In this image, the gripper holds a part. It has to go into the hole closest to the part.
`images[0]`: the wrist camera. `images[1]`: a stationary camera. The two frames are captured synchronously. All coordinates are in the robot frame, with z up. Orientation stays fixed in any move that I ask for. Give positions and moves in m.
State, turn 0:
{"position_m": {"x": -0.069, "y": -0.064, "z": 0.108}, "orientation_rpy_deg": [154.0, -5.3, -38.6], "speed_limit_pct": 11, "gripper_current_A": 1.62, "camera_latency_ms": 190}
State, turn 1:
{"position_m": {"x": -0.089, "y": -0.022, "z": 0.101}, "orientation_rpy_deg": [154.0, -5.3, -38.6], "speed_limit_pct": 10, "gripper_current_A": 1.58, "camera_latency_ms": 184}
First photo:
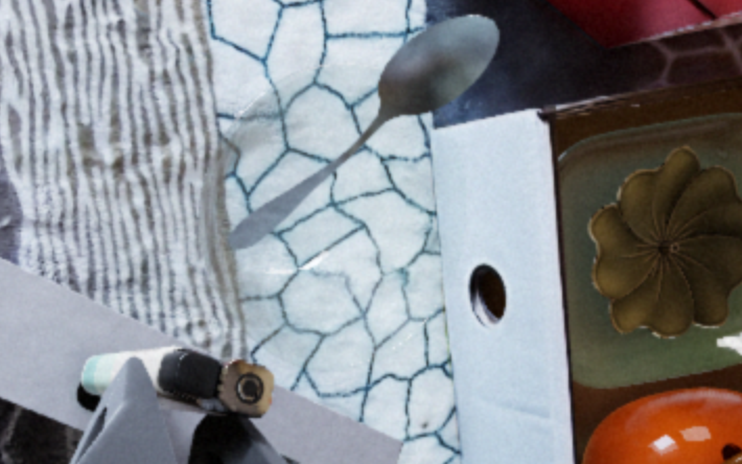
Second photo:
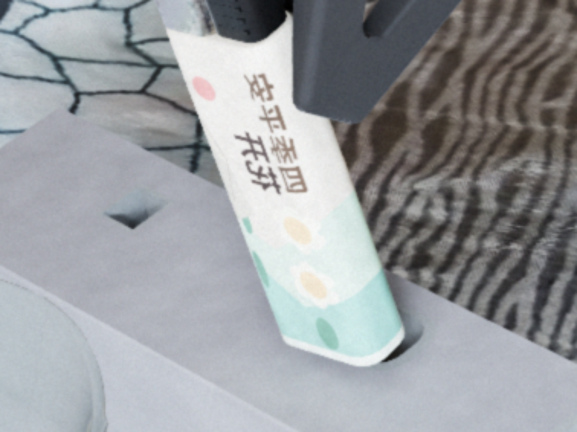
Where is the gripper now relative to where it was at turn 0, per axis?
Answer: {"x": -0.020, "y": 0.042, "z": -0.007}
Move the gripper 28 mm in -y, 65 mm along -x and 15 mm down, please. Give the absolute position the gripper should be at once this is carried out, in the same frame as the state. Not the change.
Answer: {"x": -0.154, "y": -0.050, "z": 0.086}
